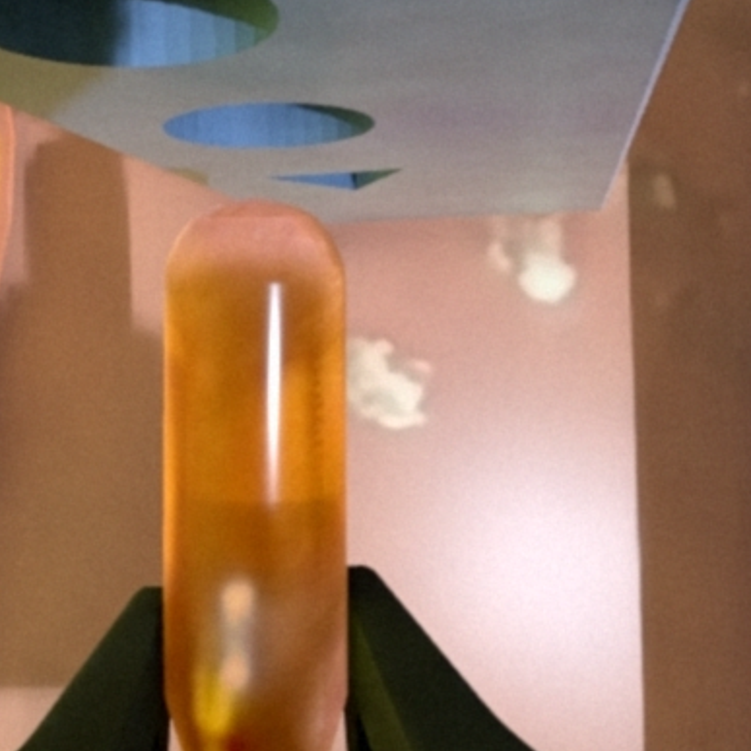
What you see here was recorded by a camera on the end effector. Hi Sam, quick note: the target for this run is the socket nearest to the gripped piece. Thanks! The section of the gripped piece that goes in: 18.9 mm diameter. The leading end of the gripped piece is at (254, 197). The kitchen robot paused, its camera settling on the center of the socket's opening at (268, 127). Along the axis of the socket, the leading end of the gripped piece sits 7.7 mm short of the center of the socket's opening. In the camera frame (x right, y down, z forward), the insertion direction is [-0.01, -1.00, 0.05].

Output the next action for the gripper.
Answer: Tilt the gripped piece's rear end 7.0 degrees to the near side, pivoting on its leading end. Shift the gripped piece 1.5 mm right and 2.4 mm to the far side. Then guide it straight in.

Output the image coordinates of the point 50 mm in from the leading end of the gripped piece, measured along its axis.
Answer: (255, 665)

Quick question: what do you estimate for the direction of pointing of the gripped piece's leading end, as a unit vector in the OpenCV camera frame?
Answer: [0.00, -1.00, -0.08]

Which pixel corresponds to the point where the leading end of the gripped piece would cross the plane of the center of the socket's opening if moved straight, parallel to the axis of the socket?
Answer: (253, 123)
